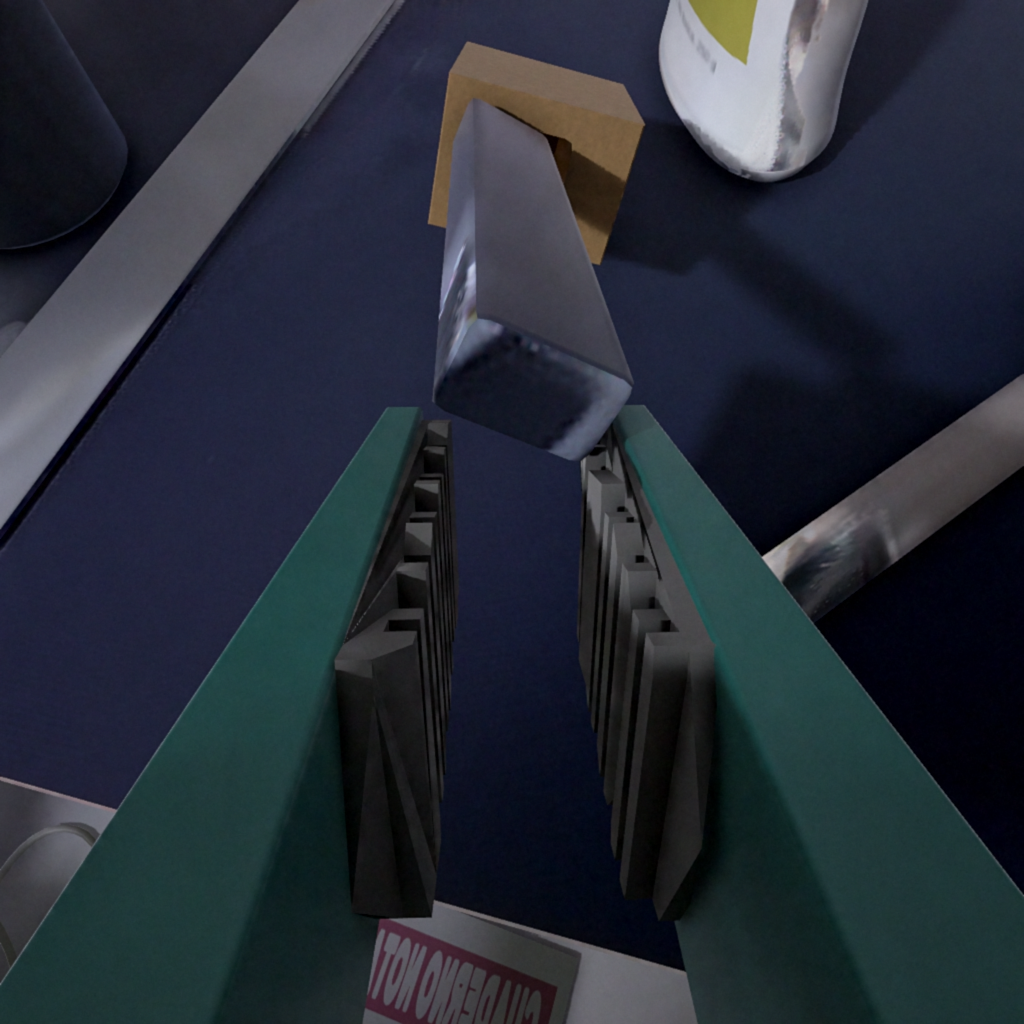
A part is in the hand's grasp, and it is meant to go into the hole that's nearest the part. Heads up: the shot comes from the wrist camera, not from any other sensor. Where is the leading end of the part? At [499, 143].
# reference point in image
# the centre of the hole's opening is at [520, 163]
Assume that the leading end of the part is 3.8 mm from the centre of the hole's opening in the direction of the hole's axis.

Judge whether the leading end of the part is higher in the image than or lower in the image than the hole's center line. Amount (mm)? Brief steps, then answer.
Leading end at [499, 143], hole at [520, 163]
Gap along the axis ≈ 3.8 mm
Pushed straight in, it lands at [500, 138]
Its miss has a component of 25.4 px toward the top of the picture
Scale that way ≈ 5.67 px/mm
Offset = 25.4 / 5.67 = 4.5 mm
So: 4.5 mm higher

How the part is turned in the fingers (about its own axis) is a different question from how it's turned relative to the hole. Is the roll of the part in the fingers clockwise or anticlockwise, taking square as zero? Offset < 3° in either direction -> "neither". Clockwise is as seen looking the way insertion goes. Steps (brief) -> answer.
Across its leading end, its midline runs from [460, 121] to [537, 163]
Square in the fingers, that would run from [457, 143] to [542, 142]
So it's rolled about 27° clockwise
So: clockwise

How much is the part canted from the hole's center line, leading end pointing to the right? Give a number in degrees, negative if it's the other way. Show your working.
Leading end at [499, 143]
50 mm back along its center line: [511, 234]
If it were straight, that would be at [484, 235]
The difference has a component of 27.2 px to the right
At about 7.54 px/mm, that's 27.2 / 7.54 = 3.6 mm
Its tail end leans asin(3.6 / 50) = 4° that way, so its leading end points to the left
So: -4

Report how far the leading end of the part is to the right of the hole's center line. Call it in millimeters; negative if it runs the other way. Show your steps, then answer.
Leading end at [499, 143], hole at [520, 163]
Gap along the axis ≈ 3.8 mm
Pushed straight in, it lands at [500, 138]
Its miss has a component of 20.2 px to the left
Scale that way ≈ 5.14 px/mm
Offset = 20.2 / 5.14 = 3.9 mm
So: -3.9

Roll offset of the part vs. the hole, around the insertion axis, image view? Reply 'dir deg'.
cw 14

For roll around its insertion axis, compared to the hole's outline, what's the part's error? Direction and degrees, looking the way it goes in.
Clockwise 14°

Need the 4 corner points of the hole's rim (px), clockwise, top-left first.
[480, 116], [574, 141], [557, 207], [468, 185]

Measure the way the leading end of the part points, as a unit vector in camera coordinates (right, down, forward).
[-0.05, -0.65, 0.76]

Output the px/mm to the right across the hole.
5.1

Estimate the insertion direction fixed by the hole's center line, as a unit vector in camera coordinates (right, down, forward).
[0.03, -0.65, 0.76]

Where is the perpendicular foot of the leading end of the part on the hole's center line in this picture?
[520, 168]
